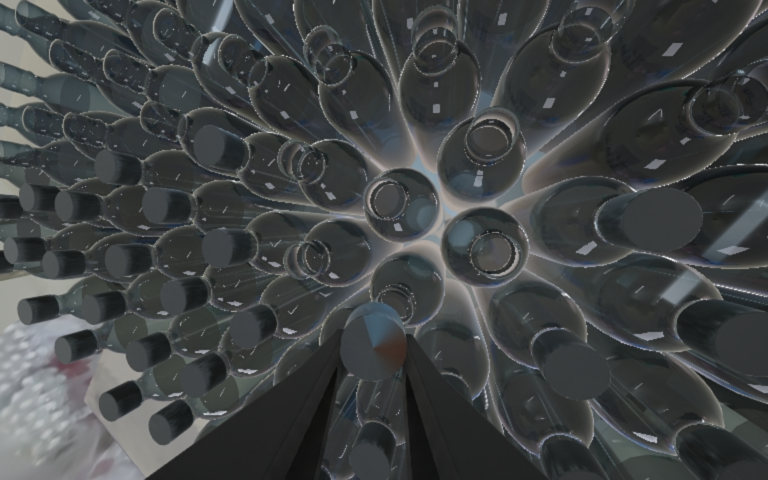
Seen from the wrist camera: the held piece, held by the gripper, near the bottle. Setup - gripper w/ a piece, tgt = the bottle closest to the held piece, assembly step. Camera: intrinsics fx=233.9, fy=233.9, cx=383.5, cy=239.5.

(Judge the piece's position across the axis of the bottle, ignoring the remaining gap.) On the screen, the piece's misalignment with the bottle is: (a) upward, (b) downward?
(a) upward
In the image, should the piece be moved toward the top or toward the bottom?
Bottom
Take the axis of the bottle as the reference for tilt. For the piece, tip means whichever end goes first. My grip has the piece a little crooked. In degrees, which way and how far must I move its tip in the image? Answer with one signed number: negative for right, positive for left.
-16°
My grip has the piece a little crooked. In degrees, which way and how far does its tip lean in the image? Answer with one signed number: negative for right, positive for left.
16°
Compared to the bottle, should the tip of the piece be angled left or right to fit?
Right.
